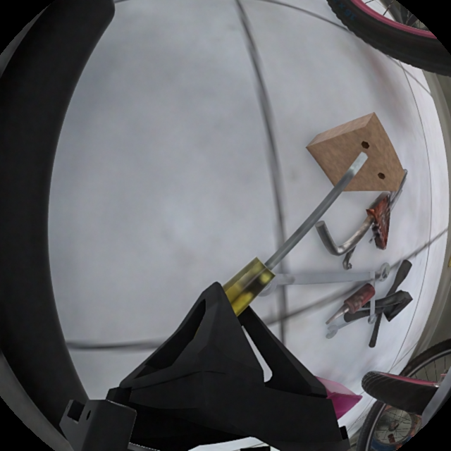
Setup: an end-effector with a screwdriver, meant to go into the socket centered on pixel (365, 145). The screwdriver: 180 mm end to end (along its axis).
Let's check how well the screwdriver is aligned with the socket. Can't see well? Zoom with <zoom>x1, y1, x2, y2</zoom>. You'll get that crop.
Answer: <zoom>320, 110, 420, 210</zoom>
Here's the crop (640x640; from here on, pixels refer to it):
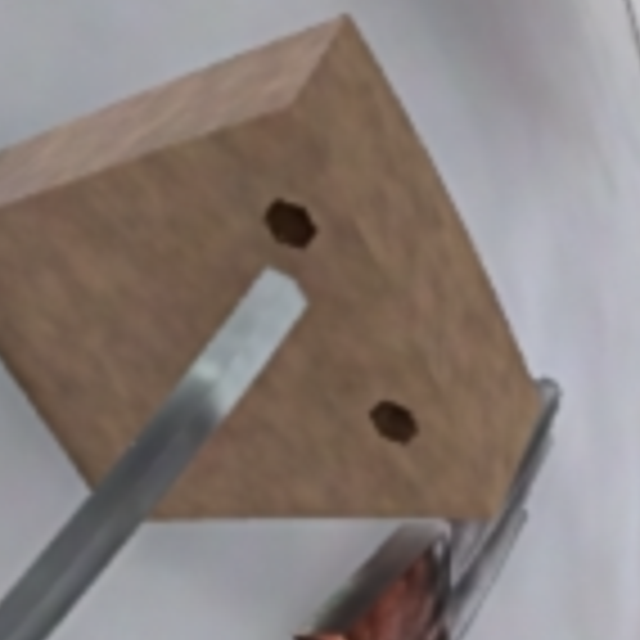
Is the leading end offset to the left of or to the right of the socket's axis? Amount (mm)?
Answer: right, 3 mm
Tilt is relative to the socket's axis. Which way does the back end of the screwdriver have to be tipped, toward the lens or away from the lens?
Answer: Toward the lens
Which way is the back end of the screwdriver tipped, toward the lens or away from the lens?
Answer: Away from the lens
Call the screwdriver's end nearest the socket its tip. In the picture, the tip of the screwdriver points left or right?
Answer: right
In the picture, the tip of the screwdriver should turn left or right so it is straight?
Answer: left
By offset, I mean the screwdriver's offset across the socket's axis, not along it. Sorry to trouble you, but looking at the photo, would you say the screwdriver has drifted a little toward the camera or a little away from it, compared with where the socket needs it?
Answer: toward
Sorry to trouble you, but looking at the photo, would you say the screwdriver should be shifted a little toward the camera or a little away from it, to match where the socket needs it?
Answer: away
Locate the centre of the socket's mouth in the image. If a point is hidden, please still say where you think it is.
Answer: (290, 224)
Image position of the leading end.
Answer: (282, 291)
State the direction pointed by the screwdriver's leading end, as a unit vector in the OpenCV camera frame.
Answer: [0.69, -0.72, -0.07]
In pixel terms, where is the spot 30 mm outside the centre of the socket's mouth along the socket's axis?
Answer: (197, 369)
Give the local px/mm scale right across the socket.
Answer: 8.1
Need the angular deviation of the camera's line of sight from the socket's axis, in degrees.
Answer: 42°
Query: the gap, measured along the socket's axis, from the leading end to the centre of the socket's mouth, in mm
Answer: 25 mm
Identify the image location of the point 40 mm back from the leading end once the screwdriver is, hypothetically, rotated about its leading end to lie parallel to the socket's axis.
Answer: (113, 550)
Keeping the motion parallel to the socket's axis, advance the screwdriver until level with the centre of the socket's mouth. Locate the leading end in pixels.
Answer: (353, 170)
